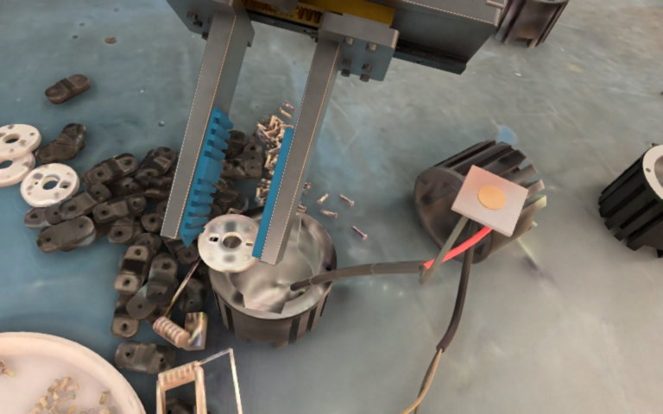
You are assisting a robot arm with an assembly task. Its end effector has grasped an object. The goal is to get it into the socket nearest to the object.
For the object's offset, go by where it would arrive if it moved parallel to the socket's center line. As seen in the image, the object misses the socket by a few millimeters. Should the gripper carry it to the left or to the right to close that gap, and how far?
To the right, 15.9 mm
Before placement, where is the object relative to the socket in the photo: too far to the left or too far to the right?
It's too far to the left.
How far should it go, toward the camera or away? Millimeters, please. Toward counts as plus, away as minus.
+5.9 mm
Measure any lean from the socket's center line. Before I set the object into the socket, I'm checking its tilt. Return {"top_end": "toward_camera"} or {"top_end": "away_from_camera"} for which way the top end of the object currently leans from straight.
{"top_end": "away_from_camera"}
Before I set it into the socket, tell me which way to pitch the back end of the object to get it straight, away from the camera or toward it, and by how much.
Toward the camera by 5°
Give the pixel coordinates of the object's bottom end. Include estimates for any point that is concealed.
(232, 243)
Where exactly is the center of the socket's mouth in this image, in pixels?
(273, 258)
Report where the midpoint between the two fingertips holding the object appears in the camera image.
(225, 245)
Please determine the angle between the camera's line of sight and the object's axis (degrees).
33
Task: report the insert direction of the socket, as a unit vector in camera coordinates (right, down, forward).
[-0.13, 0.54, 0.84]
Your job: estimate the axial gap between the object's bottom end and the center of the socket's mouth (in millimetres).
2.8
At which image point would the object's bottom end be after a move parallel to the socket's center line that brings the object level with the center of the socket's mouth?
(232, 247)
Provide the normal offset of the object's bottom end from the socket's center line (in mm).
17.0
